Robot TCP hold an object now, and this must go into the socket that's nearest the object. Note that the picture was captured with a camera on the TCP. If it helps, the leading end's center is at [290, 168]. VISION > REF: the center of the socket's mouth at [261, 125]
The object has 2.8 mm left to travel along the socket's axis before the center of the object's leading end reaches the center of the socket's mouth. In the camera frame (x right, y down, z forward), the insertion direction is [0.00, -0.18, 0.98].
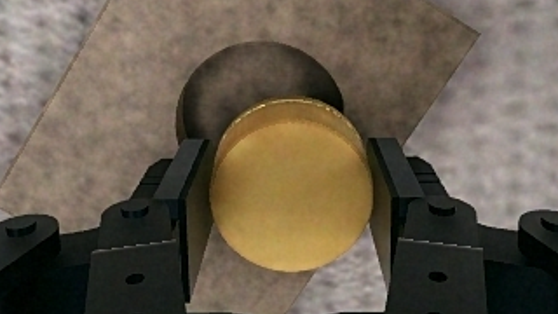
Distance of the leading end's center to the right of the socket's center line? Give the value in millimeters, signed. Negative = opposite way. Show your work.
Leading end at [290, 168], socket at [261, 125]
Gap along the axis ≈ 2.8 mm
Pushed straight in, it lands at [290, 163]
Its miss has a component of 31.3 px to the right
Scale that way ≈ 3.76 px/mm
Offset = 31.3 / 3.76 = 8.3 mm
So: 8.3
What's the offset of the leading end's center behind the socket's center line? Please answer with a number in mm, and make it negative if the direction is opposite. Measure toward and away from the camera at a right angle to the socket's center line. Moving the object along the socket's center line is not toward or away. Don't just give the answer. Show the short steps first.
Leading end at [290, 168], socket at [261, 125]
Gap along the axis ≈ 2.8 mm
Pushed straight in, it lands at [290, 163]
Its miss has a component of 37.5 px away from the viewer
Scale that way ≈ 3.58 px/mm
Offset = 37.5 / 3.58 = 10.5 mm
So: 10.5
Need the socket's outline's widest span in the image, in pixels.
172 px
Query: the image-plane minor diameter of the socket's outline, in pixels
163 px
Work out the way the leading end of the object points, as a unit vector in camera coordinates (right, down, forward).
[-0.01, -0.19, 0.98]
